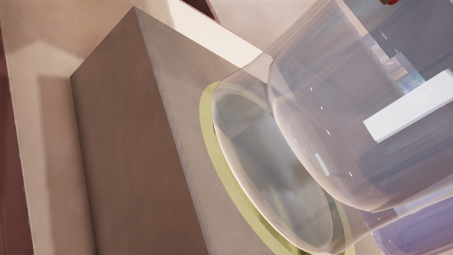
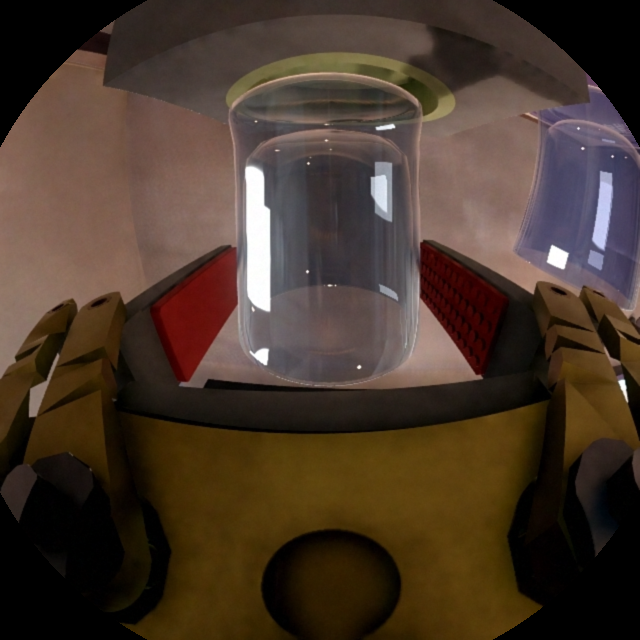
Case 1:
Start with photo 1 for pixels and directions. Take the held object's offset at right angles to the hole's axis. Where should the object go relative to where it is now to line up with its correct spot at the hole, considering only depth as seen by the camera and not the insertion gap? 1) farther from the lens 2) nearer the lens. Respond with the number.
1
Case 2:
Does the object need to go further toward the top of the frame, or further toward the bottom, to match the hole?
Further toward the bottom
